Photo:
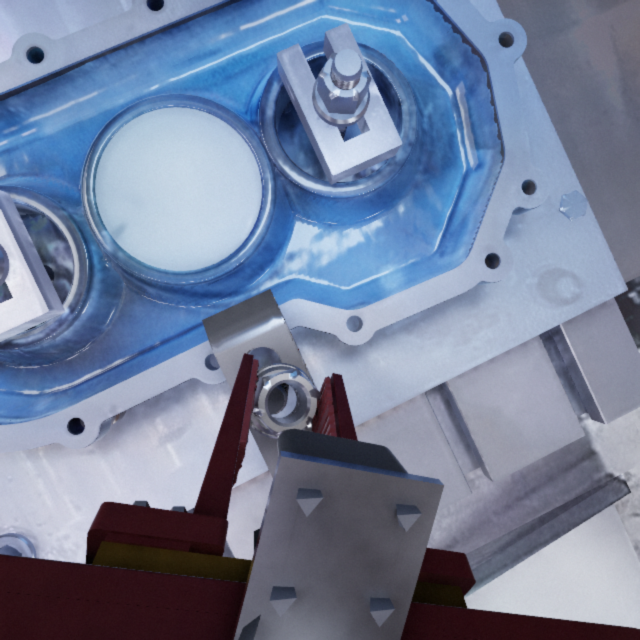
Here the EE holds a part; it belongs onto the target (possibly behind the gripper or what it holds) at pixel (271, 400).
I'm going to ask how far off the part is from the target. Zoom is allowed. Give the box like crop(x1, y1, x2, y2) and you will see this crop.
crop(220, 330, 350, 460)
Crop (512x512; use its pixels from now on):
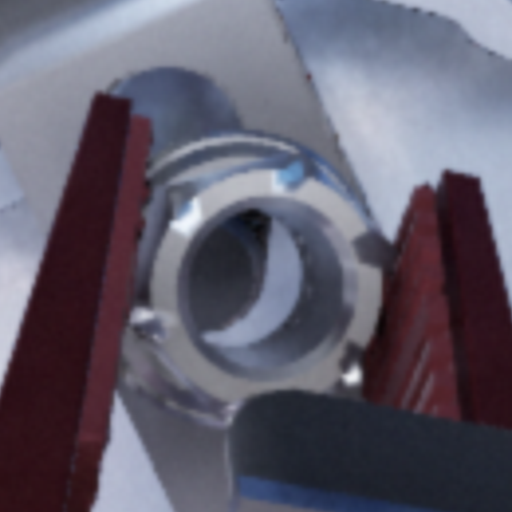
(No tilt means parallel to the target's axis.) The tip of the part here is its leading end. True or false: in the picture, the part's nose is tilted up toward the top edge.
False
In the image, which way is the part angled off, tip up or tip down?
Tip down
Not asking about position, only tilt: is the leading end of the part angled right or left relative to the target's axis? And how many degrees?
left, 10°
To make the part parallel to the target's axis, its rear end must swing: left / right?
left
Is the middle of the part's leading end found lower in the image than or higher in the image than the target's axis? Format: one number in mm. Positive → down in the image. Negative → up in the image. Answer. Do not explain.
-2.2
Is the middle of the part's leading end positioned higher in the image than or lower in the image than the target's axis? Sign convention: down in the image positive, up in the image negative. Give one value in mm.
-2.2
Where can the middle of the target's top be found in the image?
(201, 276)
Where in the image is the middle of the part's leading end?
(233, 275)
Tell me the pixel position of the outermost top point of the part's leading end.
(231, 129)
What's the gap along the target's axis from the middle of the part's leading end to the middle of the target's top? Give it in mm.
Can't tell exactly from nearly end-on: probably 0 to 18 mm. A side view would settle it.
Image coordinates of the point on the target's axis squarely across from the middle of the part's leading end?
(195, 295)
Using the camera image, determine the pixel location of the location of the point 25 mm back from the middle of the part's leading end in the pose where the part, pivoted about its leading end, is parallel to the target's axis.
(223, 326)
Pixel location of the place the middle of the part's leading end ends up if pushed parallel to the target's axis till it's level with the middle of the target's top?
(237, 257)
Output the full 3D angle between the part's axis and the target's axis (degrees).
13°
